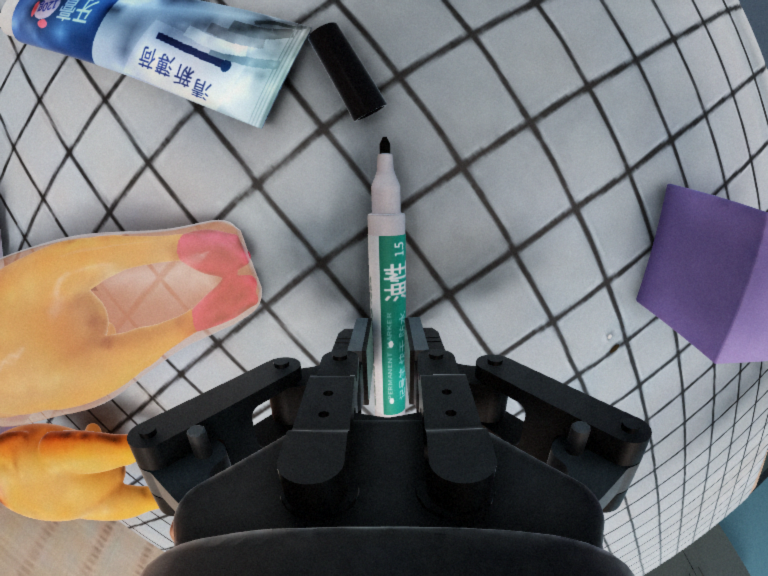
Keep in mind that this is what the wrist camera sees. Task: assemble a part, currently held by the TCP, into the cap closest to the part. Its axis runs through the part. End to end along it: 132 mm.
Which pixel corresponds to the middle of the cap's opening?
(370,113)

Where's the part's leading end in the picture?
(384,136)

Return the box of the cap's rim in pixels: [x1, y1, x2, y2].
[357, 106, 384, 120]

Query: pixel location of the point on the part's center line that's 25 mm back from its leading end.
(386,198)

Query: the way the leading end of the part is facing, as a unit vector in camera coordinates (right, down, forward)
[-0.02, -0.96, -0.27]

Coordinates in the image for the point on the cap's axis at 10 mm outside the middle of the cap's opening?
(382,134)

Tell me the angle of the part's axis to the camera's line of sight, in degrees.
82

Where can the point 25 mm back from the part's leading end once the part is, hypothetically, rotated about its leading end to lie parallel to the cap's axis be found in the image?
(413,190)

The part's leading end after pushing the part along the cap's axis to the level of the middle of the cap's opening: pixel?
(371,112)

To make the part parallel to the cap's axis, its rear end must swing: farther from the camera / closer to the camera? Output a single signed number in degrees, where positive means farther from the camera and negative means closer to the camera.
9

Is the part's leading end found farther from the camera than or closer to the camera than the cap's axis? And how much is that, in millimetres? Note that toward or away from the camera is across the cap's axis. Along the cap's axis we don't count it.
Can't tell exactly from this view: somewhere between 12.0 mm closer and 8.0 mm farther. A closer look or another angle would help.

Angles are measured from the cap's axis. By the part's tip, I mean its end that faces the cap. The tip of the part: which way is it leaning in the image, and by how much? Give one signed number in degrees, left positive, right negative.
-27°

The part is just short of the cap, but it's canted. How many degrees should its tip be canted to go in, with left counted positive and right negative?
+27°
